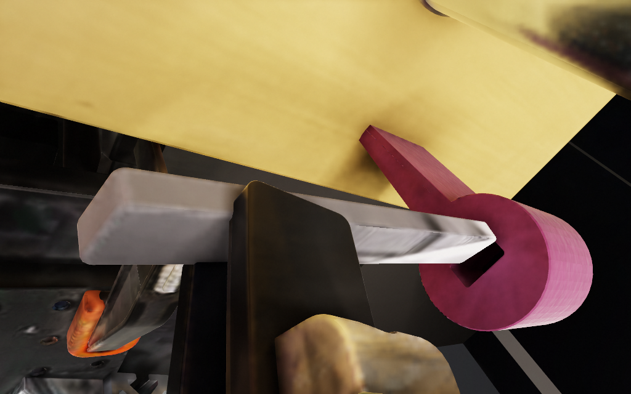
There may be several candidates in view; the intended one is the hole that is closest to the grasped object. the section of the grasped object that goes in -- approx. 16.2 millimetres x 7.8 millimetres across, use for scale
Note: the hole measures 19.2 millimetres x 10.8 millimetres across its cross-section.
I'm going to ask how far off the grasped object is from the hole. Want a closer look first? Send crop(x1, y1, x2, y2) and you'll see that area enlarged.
crop(350, 100, 550, 300)
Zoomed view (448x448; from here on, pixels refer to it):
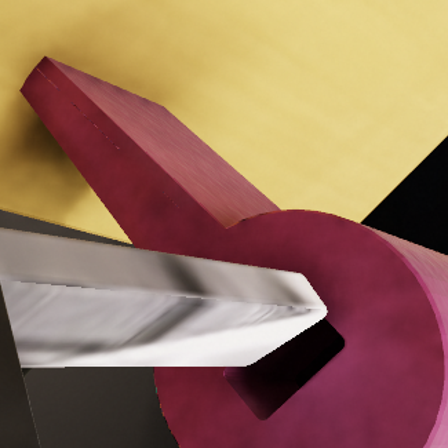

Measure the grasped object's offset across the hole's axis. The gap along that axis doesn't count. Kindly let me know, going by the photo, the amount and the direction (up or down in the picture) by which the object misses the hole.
Up, 6.1 mm

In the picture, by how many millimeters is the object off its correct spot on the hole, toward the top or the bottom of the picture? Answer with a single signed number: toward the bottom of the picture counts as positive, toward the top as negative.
-6.1 mm

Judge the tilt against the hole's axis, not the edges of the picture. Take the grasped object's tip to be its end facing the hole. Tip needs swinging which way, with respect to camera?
Toward the camera.

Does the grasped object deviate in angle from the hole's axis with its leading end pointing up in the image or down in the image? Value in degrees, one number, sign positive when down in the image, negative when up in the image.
-3

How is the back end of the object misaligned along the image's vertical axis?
Tilted down

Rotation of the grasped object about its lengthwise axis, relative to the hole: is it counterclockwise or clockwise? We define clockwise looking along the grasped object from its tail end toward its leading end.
clockwise

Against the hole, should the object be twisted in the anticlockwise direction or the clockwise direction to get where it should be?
anticlockwise

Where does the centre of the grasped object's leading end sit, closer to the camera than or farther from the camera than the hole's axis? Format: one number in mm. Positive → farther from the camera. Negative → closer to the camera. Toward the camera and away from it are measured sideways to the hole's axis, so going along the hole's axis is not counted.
0.0
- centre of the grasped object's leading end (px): (278, 319)
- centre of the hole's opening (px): (281, 358)
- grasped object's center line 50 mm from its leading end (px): (97, 305)
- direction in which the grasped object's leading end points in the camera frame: [0.71, 0.11, 0.69]
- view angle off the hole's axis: 27°
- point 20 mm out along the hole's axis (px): (215, 350)
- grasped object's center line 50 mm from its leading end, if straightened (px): (83, 284)
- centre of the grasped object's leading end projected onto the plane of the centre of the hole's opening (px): (286, 321)
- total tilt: 4°
